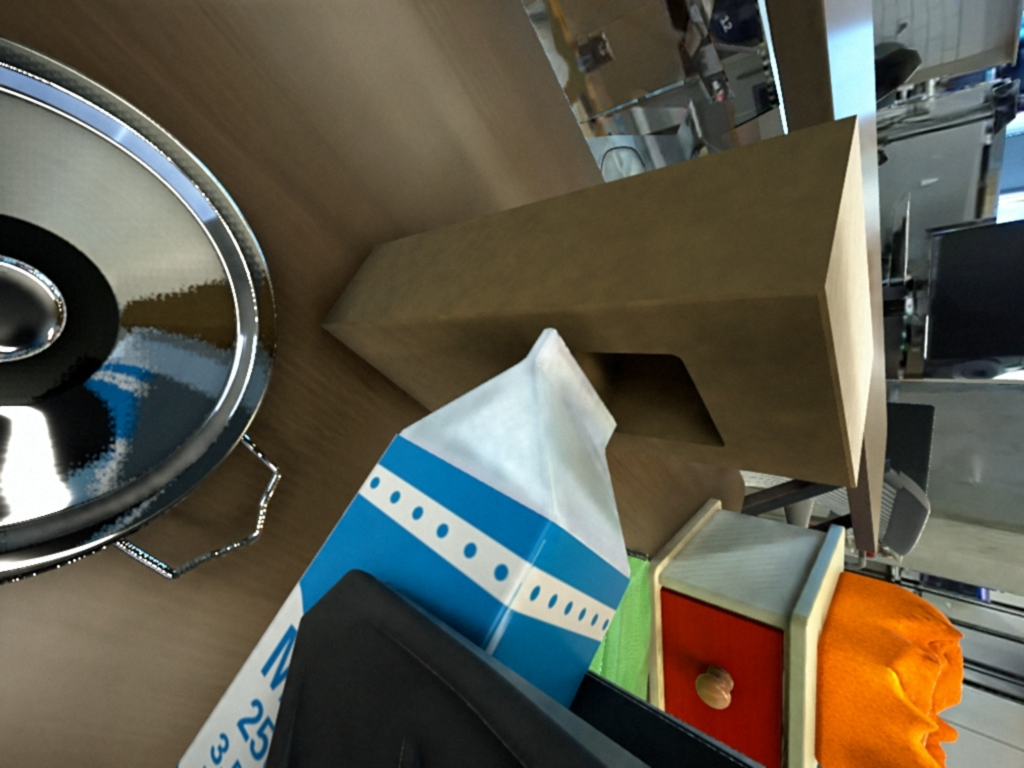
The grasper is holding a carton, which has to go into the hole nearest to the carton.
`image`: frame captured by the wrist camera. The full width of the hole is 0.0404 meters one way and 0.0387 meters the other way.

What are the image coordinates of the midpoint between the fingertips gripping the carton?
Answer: (413, 606)
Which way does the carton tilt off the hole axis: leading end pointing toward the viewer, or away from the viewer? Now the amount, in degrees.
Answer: 6 deg toward
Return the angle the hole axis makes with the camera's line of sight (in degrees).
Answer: 64
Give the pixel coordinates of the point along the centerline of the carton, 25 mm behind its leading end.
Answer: (528, 483)
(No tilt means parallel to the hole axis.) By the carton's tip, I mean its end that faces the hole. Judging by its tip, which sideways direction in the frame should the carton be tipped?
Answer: Left
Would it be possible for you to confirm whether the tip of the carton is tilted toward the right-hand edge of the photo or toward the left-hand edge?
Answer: It is tilted toward the right-hand edge.
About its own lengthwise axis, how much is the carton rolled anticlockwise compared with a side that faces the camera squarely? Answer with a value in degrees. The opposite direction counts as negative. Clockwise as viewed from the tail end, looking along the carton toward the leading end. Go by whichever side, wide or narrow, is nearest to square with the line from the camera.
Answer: 33
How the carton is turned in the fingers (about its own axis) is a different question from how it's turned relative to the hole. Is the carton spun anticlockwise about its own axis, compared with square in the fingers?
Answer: no
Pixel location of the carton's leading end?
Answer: (587, 379)
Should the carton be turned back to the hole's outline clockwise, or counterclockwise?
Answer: counterclockwise
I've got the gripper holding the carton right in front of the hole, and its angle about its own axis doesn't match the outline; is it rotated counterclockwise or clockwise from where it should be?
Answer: It's rotated 7° clockwise from where it should be.
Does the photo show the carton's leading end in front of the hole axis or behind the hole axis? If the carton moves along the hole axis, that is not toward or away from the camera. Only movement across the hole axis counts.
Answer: in front
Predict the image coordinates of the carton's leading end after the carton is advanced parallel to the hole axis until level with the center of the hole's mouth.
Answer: (597, 352)
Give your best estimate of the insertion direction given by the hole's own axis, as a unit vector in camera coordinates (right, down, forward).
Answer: [0.40, -0.84, 0.38]
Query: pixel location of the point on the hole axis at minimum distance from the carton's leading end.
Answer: (616, 424)
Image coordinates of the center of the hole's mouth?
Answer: (625, 399)
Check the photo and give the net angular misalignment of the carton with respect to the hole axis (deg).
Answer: 9
